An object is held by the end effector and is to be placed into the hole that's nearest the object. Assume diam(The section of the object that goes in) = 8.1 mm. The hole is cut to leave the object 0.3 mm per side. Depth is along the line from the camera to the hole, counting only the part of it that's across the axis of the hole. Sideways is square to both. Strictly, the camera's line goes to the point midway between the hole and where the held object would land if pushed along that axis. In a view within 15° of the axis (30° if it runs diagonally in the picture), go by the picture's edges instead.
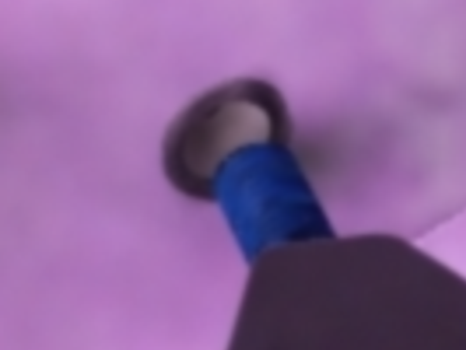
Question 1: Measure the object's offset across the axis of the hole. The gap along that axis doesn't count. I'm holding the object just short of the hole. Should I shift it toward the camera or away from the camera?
I should shift it toward the camera.
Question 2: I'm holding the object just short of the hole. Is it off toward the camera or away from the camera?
It's off away from the camera.
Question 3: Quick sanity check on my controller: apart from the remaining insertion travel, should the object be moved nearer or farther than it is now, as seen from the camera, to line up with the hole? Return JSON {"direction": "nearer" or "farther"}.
{"direction": "nearer"}
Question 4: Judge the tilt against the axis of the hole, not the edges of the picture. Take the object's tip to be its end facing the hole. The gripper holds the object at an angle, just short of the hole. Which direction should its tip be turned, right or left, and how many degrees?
Left, 6 degrees
